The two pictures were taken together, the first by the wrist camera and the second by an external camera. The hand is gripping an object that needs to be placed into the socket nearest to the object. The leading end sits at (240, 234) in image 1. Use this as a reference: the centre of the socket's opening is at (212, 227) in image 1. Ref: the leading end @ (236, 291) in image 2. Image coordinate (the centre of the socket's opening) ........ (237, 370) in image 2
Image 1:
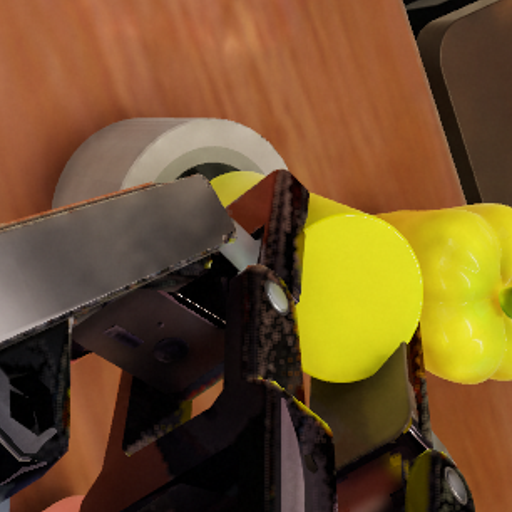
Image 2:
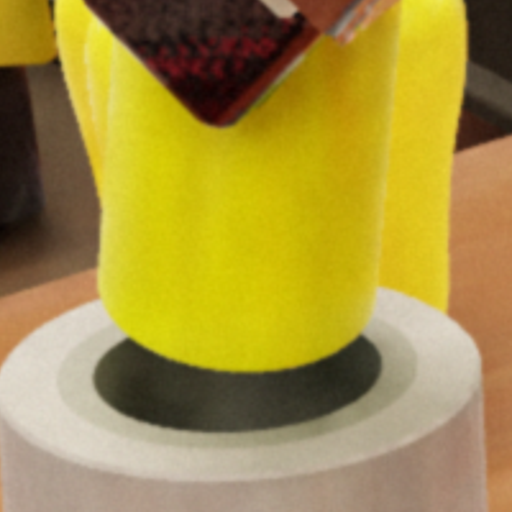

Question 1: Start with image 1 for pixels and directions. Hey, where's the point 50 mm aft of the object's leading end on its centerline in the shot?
(329, 285)

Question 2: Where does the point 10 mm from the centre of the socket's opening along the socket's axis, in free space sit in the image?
(234, 232)

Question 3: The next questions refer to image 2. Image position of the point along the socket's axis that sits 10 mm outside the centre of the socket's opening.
(232, 283)

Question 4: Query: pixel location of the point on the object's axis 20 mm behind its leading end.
(247, 134)

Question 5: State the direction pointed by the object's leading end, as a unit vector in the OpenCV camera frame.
[-0.05, 0.83, 0.55]

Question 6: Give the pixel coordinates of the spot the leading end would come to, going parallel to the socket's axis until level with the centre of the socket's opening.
(240, 357)

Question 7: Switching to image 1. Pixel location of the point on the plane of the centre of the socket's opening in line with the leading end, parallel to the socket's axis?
(223, 231)

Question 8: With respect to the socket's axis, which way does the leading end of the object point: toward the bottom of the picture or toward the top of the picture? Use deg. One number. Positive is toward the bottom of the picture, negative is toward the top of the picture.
-6

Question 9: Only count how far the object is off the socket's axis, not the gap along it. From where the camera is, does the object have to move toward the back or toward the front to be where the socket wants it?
front

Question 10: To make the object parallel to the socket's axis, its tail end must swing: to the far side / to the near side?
Far side
